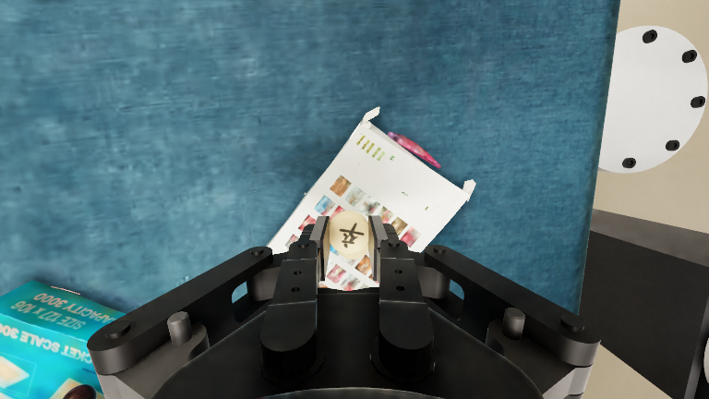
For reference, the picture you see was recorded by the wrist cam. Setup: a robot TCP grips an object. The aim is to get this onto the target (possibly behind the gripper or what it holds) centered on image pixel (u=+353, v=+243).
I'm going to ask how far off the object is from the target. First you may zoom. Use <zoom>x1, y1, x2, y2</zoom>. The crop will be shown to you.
<zoom>300, 150, 430, 280</zoom>
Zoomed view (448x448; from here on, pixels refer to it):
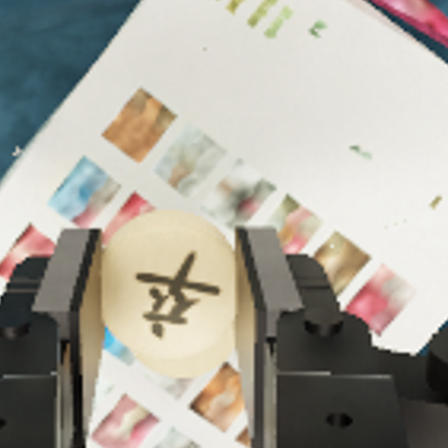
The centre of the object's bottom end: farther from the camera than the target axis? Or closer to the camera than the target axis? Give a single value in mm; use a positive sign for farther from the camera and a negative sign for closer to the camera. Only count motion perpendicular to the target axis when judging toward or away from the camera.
-17
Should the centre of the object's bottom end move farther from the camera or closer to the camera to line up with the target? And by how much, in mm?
17 mm farther
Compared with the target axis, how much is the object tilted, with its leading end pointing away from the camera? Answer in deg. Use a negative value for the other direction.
-5
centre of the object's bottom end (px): [169, 274]
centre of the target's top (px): [182, 323]
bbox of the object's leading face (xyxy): [99, 207, 238, 338]
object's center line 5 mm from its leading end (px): [168, 284]
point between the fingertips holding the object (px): [168, 294]
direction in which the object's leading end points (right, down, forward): [-0.02, -0.25, 0.97]
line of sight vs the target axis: 19°
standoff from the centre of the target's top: 22 mm
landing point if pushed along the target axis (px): [169, 245]
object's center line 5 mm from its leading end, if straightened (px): [168, 281]
